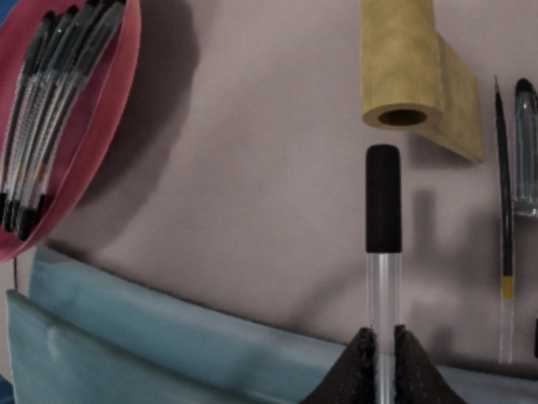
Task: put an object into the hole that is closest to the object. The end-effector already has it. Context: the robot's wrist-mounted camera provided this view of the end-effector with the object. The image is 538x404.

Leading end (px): (382, 147)
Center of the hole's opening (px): (402, 118)
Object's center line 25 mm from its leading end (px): (383, 239)
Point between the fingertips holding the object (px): (385, 345)
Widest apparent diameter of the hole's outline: 50 px
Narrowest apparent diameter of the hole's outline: 17 px
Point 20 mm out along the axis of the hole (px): (405, 186)
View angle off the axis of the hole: 70°
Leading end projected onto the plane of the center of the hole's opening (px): (381, 115)

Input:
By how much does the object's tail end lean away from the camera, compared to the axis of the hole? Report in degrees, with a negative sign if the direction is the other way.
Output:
0

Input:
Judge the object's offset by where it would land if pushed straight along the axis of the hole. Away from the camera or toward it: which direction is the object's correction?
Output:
Away from the camera.

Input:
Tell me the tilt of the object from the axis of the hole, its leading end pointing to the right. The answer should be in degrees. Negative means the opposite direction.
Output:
1
